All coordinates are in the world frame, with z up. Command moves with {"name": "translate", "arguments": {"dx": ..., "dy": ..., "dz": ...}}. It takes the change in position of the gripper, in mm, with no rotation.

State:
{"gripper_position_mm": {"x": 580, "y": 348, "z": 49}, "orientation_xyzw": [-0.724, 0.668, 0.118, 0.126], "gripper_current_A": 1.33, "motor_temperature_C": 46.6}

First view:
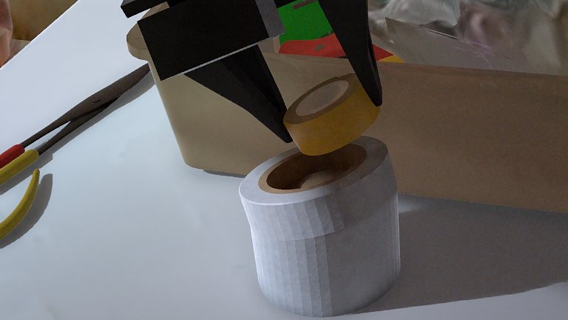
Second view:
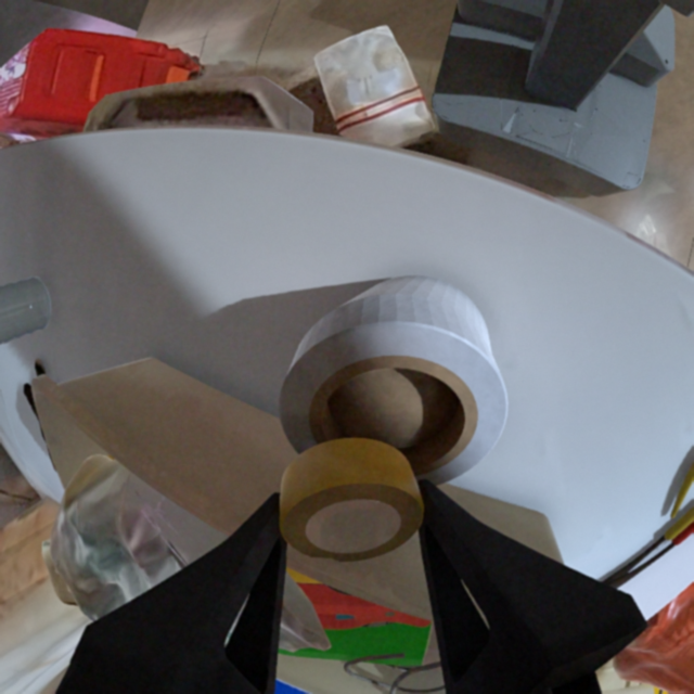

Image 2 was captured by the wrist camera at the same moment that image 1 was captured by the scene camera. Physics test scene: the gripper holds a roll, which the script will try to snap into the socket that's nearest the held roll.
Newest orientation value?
[-0.724, 0.668, 0.118, 0.126]

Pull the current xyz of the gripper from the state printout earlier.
{"x": 580, "y": 348, "z": 49}
